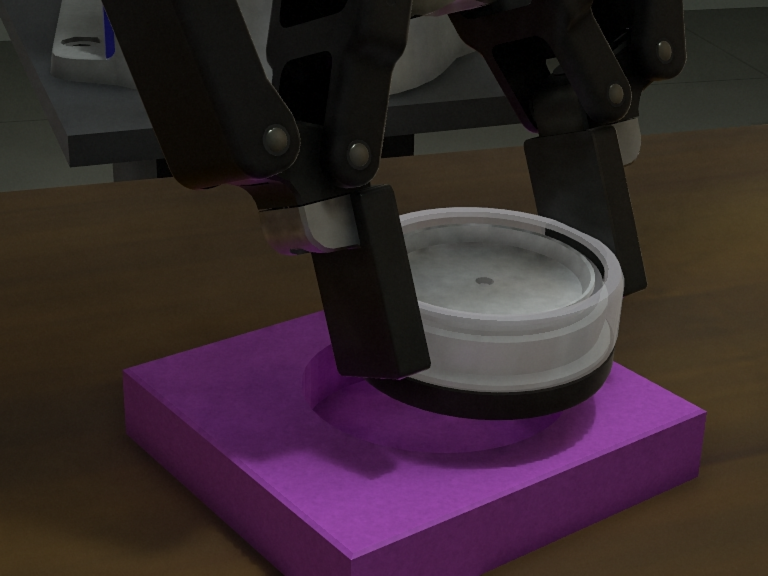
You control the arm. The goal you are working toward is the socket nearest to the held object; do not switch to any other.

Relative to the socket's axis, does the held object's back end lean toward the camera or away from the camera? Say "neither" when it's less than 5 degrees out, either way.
neither
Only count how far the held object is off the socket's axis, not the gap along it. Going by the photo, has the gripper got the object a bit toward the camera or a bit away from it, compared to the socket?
A bit toward the camera, 7 mm.
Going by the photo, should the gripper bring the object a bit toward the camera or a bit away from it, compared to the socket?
A bit away from the camera, 7 mm.
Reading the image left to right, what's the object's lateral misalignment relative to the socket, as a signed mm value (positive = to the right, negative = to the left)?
+9 mm
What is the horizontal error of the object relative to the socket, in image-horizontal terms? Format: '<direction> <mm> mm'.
right 9 mm
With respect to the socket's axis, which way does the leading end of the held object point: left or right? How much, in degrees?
left, 1.2 degrees
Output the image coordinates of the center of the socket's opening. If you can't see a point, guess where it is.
(434, 382)
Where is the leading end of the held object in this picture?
(478, 353)
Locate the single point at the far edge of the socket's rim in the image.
(439, 324)
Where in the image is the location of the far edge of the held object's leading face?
(479, 296)
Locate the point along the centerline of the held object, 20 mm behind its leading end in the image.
(485, 271)
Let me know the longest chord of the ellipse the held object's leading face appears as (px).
264 px
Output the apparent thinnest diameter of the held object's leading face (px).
125 px
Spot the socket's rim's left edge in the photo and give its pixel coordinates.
(302, 375)
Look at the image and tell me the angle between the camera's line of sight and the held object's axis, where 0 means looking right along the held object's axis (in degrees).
61.8 degrees
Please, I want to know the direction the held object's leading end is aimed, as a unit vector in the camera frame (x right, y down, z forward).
[-0.04, 0.90, 0.44]
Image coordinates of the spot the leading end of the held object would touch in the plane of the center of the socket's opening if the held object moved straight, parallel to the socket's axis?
(476, 399)
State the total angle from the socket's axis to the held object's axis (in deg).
1.6 degrees
